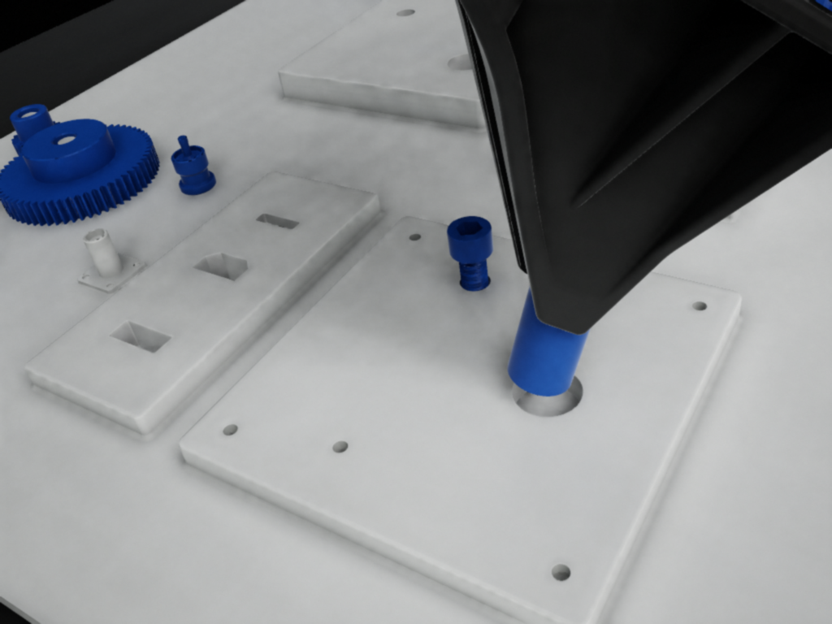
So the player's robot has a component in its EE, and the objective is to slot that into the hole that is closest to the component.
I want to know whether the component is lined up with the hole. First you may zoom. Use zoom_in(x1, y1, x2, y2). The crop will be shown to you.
zoom_in(450, 290, 620, 460)
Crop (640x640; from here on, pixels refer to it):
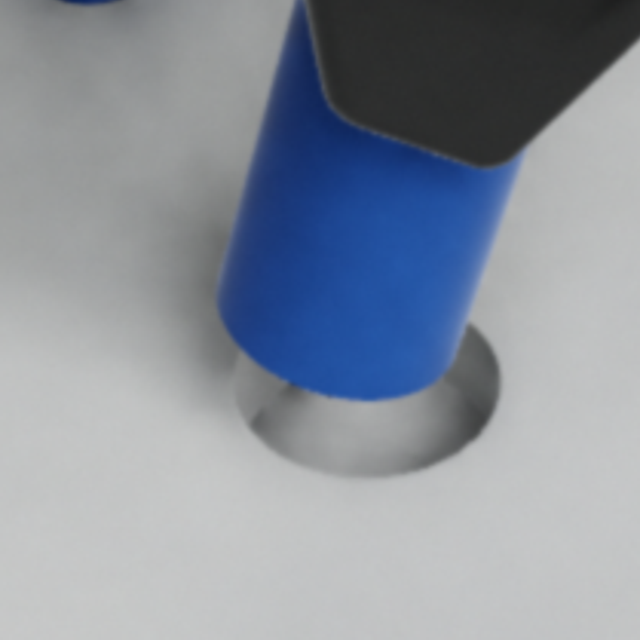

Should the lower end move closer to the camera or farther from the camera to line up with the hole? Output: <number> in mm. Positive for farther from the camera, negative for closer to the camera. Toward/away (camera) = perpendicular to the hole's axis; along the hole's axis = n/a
-0.3

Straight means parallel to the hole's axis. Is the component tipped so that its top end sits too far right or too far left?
right

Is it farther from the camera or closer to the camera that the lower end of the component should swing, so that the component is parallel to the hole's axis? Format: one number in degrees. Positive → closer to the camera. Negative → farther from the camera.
-2

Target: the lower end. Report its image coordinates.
(335, 318)

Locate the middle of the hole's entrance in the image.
(366, 378)

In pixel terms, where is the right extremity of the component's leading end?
(456, 337)

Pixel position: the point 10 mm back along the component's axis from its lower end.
(371, 203)

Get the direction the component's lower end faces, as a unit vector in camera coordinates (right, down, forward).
[-0.13, 0.77, 0.62]

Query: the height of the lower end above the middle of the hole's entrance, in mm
5.4

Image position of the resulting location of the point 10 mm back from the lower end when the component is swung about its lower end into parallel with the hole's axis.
(329, 204)

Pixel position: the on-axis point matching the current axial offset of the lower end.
(363, 320)

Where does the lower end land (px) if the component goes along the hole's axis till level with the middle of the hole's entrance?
(338, 376)
